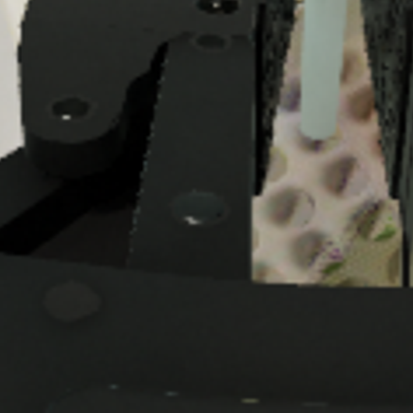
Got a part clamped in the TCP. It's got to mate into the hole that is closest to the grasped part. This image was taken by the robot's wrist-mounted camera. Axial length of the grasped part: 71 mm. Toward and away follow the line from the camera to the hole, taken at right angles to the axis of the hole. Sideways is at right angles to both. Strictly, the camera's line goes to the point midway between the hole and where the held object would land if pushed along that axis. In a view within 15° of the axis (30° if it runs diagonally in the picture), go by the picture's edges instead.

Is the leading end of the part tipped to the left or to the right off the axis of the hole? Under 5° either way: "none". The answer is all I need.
left
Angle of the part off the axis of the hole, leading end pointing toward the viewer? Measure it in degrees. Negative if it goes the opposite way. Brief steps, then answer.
Leading end at [317, 127]
30 mm back along its center line: [324, 27]
If it were straight, that would be at [288, 60]
The difference has a component of 22.0 px away from the viewer
At about 4.27 px/mm, that's 22.0 / 4.27 = 5.2 mm
Its rear end leans asin(5.2 / 30) = 10° that way, so its leading end points toward the viewer
Answer: 10
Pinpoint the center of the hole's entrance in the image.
[322, 135]
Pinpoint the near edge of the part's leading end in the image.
[324, 140]
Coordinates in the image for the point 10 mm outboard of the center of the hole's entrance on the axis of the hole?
[313, 115]
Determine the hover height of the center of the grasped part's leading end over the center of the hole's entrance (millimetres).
4.5 mm
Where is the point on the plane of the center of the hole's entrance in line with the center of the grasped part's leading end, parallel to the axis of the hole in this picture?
[321, 136]
